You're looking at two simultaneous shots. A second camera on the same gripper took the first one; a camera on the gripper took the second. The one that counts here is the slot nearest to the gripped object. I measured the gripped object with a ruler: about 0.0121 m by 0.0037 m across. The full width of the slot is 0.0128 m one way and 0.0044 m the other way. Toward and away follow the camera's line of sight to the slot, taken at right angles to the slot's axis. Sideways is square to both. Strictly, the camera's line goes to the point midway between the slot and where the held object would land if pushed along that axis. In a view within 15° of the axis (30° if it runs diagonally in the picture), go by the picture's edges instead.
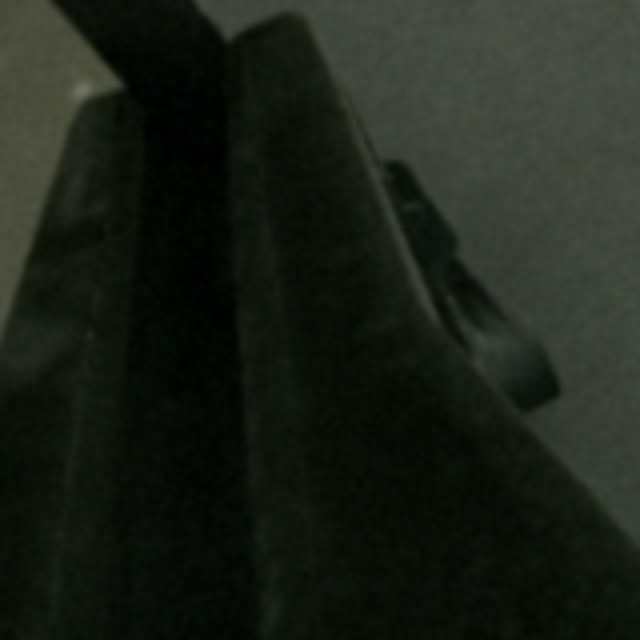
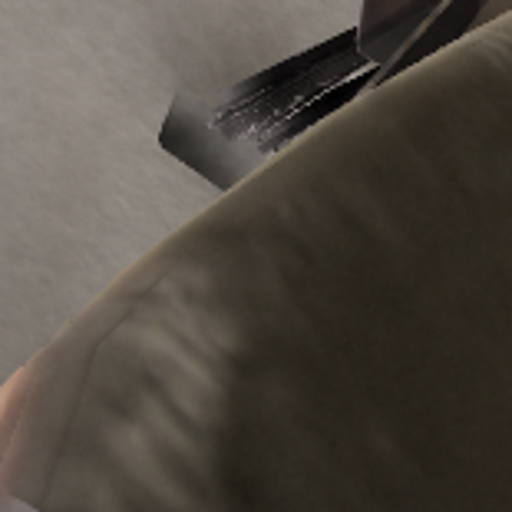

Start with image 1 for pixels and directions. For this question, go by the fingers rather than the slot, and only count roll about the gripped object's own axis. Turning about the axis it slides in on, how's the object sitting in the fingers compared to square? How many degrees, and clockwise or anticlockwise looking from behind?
17 degrees anticlockwise
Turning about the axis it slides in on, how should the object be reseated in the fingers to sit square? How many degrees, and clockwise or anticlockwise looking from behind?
17 degrees clockwise
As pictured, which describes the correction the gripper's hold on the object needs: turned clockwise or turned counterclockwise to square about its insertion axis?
It needs to be turned clockwise.
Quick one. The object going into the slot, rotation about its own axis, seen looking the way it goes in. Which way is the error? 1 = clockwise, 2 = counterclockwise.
2
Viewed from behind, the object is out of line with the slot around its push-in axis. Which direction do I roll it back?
Clockwise
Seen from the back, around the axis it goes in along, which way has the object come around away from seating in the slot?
Counterclockwise
